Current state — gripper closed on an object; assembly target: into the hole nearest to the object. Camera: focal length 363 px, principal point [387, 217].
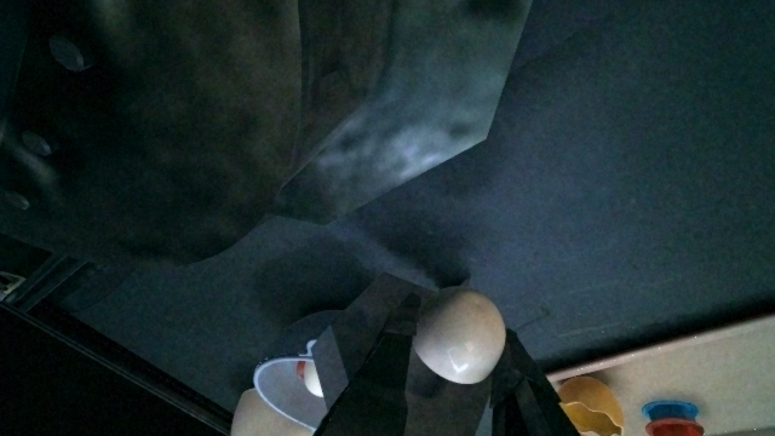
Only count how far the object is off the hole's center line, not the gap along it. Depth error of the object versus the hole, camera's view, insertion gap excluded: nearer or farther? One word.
farther
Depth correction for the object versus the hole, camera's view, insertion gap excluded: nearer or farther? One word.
nearer
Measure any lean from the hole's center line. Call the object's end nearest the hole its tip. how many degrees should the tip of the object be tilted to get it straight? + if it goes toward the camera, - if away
+4°
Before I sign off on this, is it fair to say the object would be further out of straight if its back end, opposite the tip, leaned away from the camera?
No
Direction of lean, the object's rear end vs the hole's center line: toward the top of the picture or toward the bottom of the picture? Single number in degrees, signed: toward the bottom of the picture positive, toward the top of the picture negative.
-13
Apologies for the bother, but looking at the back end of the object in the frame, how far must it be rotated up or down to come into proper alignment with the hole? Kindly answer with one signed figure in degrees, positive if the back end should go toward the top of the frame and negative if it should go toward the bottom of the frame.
-13°
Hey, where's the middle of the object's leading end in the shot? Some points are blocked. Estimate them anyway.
[451, 341]
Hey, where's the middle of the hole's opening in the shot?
[419, 353]
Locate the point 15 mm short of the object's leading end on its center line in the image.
[465, 321]
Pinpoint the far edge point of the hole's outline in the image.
[444, 335]
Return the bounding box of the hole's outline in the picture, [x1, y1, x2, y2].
[382, 314, 454, 398]
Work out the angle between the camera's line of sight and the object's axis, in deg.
42
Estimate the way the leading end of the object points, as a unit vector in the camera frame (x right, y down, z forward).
[-0.28, 0.76, 0.59]
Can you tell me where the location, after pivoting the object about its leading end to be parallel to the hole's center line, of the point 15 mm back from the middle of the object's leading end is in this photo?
[472, 326]
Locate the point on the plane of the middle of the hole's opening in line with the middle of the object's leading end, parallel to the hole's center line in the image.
[428, 358]
